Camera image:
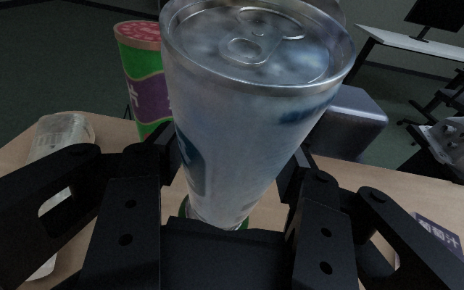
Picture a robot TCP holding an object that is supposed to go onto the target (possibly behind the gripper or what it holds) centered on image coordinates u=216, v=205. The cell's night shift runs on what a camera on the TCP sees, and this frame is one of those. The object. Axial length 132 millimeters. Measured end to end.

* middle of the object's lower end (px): (222, 195)
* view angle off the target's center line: 29°
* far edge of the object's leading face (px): (228, 167)
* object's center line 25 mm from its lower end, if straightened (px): (226, 177)
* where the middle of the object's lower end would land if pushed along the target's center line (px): (219, 204)
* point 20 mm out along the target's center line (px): (219, 193)
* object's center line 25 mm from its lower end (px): (224, 183)
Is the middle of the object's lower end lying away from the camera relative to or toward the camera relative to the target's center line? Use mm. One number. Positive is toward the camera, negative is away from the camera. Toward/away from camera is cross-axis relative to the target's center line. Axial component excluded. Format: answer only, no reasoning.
-2.3
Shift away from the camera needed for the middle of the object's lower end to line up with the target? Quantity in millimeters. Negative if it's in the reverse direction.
-2.3
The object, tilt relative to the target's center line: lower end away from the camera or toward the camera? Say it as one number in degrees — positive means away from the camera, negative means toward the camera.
12
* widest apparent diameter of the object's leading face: 64 px
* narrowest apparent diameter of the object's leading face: 62 px
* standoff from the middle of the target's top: 14.8 mm
